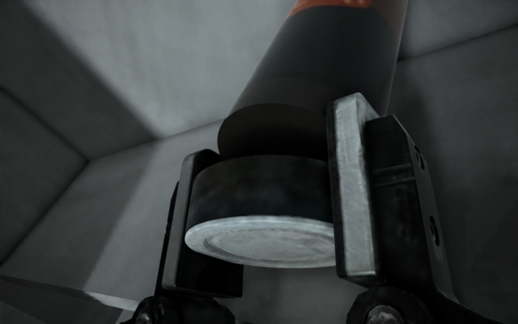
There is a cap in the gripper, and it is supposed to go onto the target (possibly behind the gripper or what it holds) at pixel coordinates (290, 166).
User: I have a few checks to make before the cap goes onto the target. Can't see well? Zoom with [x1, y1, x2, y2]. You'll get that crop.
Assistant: [140, 44, 420, 324]
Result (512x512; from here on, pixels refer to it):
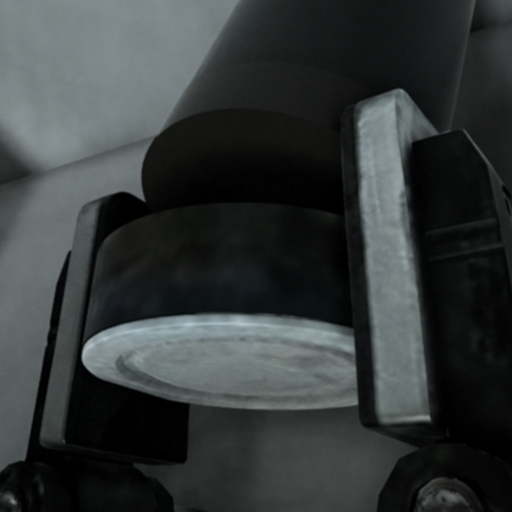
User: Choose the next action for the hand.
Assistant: Swing the cap's back end 17.9 degrees to the left and 8.8 degrees nearer to the camera, pivoting on its leading end. Shift the cap 0.10 cm nearer to the camera. Then push it straight on.
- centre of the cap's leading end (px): (252, 277)
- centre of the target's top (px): (275, 224)
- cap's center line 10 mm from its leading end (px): (249, 352)
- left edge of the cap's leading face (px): (97, 263)
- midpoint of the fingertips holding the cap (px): (258, 169)
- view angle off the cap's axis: 67.9 degrees
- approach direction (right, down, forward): [0.34, -0.73, 0.59]
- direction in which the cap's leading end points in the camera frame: [0.06, -0.89, 0.46]
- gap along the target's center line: 0.87 cm
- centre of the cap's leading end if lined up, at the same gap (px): (255, 274)
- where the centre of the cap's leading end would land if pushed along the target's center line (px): (271, 227)
